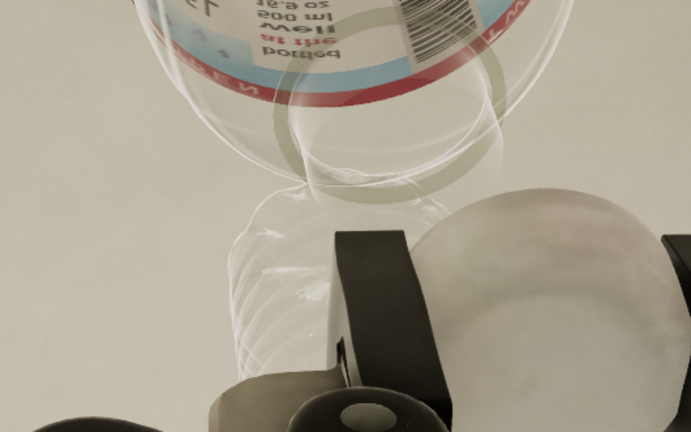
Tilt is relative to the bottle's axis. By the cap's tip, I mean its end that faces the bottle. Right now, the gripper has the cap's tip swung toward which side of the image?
Right
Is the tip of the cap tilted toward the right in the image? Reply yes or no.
yes
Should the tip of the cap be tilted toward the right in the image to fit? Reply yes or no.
no
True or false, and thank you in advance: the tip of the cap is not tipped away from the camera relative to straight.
False
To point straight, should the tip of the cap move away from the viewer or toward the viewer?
toward
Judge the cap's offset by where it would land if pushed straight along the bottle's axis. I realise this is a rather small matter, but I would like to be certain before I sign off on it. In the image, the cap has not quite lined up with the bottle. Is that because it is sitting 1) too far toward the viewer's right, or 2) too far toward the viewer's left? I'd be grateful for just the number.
1
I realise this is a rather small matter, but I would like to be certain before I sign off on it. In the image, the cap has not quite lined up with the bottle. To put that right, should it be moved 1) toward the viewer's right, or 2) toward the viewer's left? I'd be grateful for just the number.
2
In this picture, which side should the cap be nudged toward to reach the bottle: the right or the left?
It should be nudged toward the left.
